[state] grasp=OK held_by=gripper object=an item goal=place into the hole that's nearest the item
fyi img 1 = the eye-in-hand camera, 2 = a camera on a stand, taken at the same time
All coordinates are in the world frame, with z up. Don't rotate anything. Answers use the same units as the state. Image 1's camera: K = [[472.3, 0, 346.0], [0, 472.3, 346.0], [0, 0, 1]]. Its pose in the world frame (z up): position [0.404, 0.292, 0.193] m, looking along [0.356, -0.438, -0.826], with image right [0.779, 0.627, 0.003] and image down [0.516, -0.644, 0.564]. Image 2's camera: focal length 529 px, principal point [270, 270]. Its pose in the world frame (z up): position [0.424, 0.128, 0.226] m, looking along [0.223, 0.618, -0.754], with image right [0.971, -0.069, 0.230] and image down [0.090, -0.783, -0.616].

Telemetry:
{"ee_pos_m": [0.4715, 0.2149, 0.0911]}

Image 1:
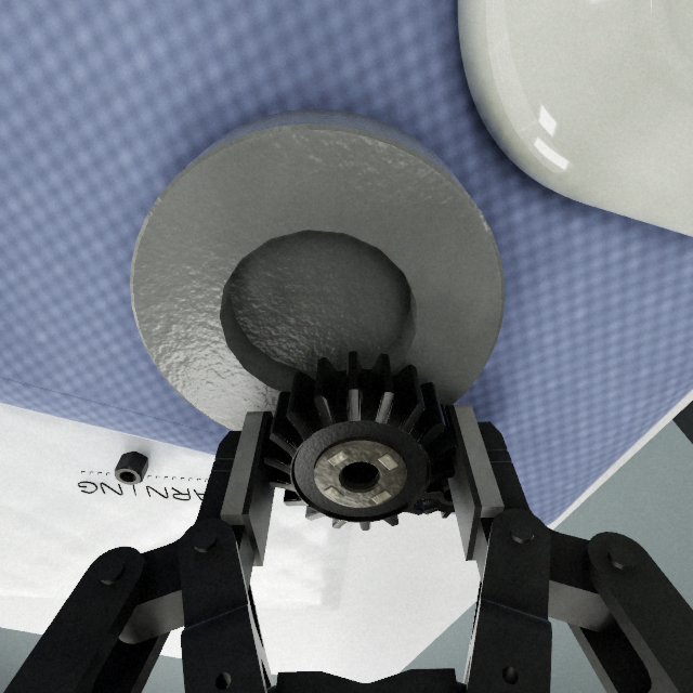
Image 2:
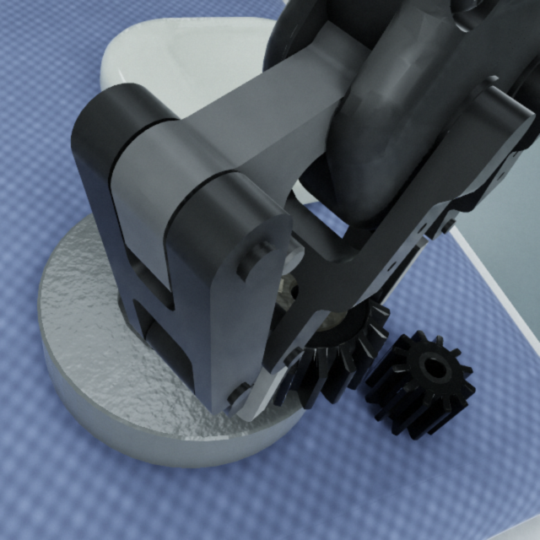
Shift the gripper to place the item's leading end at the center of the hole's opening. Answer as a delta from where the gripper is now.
[-0.0291, 0.0179, -0.0050]
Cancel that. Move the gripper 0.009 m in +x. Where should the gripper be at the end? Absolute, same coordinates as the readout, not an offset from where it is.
[0.4805, 0.2149, 0.0911]
